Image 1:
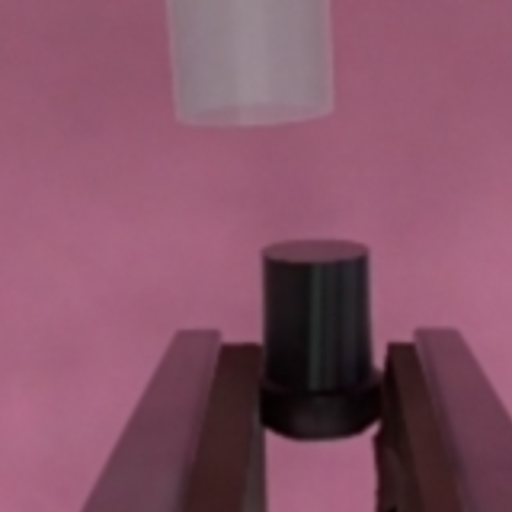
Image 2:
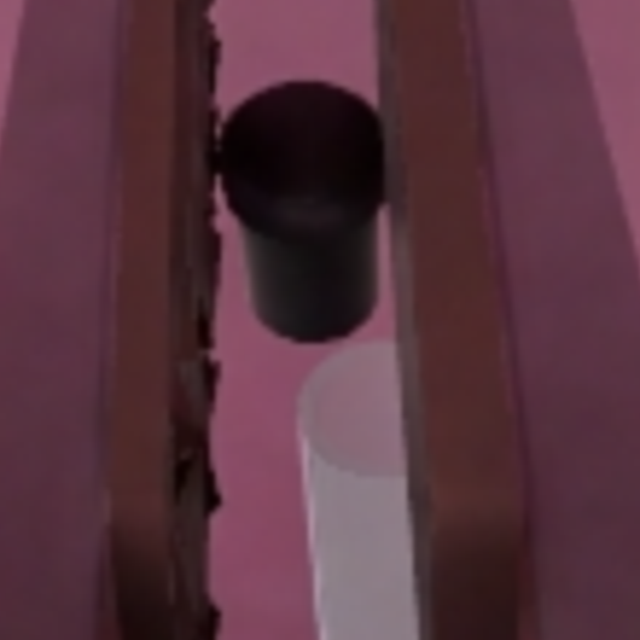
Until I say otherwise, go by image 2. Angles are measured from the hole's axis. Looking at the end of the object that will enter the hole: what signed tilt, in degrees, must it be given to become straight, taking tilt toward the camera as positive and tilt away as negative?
4°

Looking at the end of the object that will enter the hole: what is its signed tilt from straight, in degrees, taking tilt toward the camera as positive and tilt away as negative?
-4°

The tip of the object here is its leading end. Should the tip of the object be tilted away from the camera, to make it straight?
No

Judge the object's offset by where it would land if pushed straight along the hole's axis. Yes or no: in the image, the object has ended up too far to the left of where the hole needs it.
Yes

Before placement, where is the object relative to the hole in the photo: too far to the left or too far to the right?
It's too far to the left.

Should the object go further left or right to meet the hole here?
right
